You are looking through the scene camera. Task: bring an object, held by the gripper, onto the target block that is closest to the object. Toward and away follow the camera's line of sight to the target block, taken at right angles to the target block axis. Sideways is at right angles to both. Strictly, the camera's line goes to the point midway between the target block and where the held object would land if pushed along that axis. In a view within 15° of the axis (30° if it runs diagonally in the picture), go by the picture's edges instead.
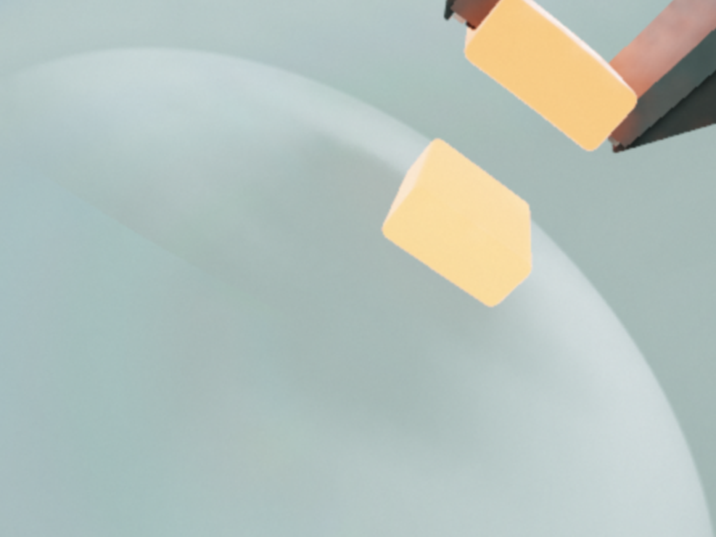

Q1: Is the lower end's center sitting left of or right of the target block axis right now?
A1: left

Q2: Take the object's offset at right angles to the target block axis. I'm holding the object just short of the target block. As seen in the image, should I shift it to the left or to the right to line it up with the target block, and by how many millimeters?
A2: To the right, 9.3 mm

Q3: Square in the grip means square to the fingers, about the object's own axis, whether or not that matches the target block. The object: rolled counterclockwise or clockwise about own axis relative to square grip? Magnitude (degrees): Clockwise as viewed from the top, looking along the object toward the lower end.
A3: 1.9° counterclockwise

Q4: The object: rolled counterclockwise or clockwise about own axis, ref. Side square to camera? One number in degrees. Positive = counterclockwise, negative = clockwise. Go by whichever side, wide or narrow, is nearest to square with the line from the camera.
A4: 13.6
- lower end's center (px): (522, 85)
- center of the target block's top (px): (482, 196)
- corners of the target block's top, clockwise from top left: (437, 133), (532, 204), (535, 271), (416, 187)
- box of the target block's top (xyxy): [416, 133, 535, 271]
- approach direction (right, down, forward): [-0.58, 0.68, 0.44]
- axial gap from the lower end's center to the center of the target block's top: 25.9 mm
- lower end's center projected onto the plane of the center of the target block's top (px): (448, 173)
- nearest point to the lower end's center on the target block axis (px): (558, 112)
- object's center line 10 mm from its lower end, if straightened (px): (553, 48)
